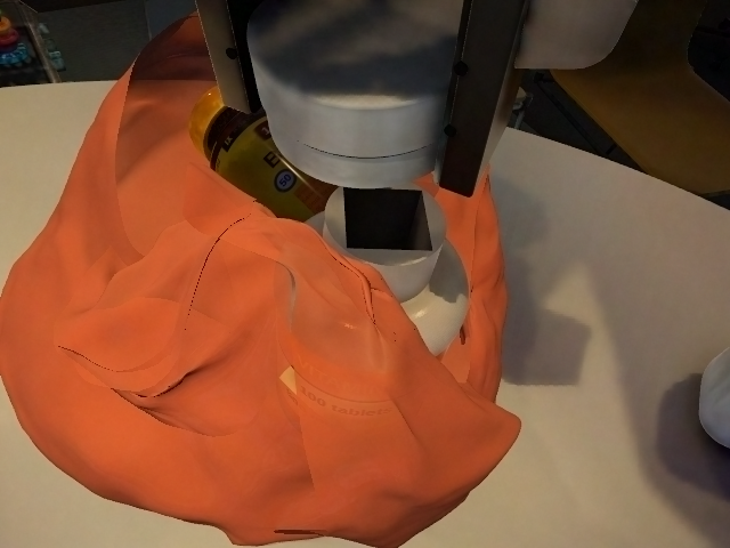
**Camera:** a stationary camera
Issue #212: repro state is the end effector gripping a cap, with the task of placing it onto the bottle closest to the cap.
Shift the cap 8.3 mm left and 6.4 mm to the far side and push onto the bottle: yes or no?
No. That move goes the wrong way. Tilt the cap's rear end 6° right and 8° to the far side, pivoting on its lower end. Shift the cap 8.3 mm right and 6.4 mm to the far side. Then push it straight on.
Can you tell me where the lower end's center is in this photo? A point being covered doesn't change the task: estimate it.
(367, 112)
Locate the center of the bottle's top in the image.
(386, 217)
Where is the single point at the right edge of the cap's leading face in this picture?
(466, 122)
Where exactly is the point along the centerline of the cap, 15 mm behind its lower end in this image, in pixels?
(367, 43)
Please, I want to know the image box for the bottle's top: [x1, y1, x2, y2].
[324, 174, 446, 265]
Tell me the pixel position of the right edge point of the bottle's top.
(447, 229)
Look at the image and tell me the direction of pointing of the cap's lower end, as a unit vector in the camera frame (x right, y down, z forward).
[0.01, 0.52, 0.86]
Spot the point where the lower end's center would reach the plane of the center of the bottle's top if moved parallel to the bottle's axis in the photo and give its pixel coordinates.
(349, 229)
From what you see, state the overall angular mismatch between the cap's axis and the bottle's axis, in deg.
10°
